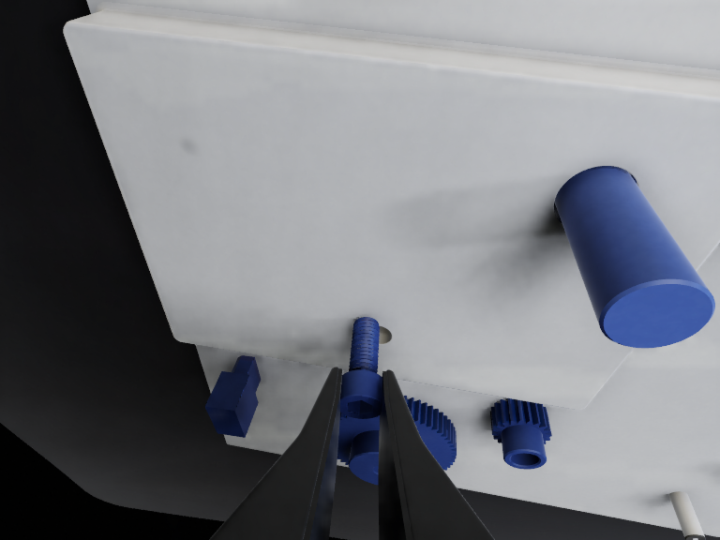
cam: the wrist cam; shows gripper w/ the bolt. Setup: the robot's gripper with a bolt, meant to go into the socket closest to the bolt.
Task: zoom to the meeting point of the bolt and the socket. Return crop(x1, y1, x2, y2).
crop(280, 260, 450, 430)
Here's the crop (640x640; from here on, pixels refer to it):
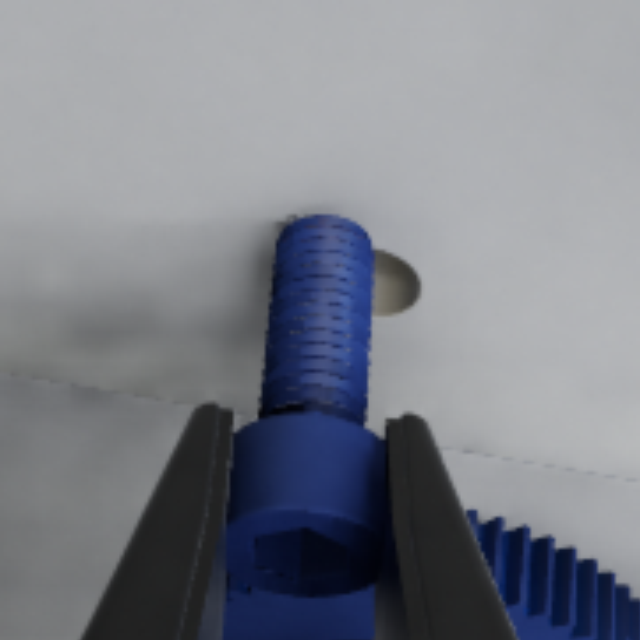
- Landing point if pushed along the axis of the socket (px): (327, 236)
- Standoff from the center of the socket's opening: 1 mm
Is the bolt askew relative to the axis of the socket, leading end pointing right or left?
Left
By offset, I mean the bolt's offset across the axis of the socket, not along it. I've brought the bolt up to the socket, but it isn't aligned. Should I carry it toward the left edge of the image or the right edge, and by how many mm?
The right edge, 4 mm
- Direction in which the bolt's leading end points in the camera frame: [0.07, -0.69, 0.72]
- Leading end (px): (325, 245)
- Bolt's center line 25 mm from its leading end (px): (305, 516)
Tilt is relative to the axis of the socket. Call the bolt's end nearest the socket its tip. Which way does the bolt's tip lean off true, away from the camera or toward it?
Toward
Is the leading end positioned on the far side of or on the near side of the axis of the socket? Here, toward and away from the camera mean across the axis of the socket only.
Near side
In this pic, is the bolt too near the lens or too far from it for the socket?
Too near
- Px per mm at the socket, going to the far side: 7.4
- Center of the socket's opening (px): (367, 284)
